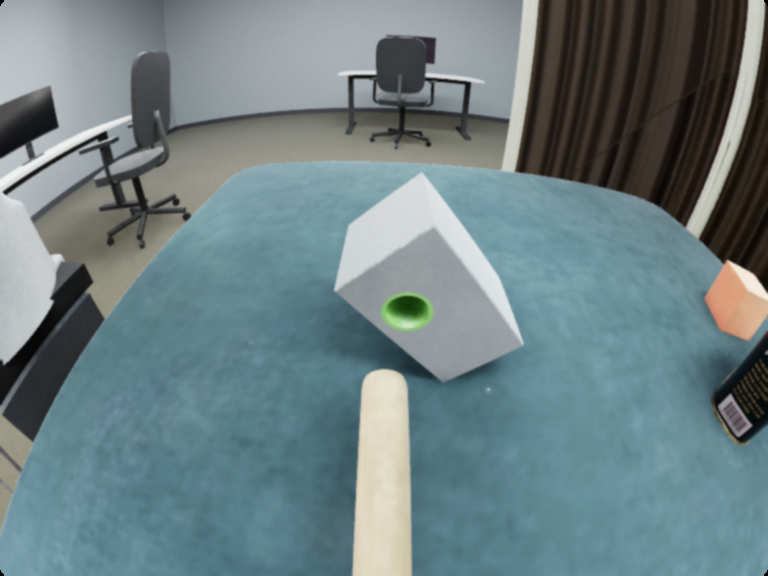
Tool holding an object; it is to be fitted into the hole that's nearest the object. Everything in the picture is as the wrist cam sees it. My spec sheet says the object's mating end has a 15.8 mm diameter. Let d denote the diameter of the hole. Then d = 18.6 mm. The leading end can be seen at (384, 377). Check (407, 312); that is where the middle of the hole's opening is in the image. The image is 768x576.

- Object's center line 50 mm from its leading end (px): (381, 521)
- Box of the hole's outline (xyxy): [385, 295, 429, 328]
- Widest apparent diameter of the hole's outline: 44 px
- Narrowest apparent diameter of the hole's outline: 32 px
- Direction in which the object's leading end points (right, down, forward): [0.02, -0.62, 0.78]
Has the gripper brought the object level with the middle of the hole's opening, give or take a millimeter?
No
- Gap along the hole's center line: 31.5 mm
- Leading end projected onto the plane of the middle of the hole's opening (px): (386, 315)
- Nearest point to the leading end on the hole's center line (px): (409, 375)
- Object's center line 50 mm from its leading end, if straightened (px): (381, 522)
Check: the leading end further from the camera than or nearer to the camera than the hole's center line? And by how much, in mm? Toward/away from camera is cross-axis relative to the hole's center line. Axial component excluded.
Further, 1.2 mm
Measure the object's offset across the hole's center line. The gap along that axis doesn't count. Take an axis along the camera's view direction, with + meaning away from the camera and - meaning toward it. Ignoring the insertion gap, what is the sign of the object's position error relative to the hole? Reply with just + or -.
+
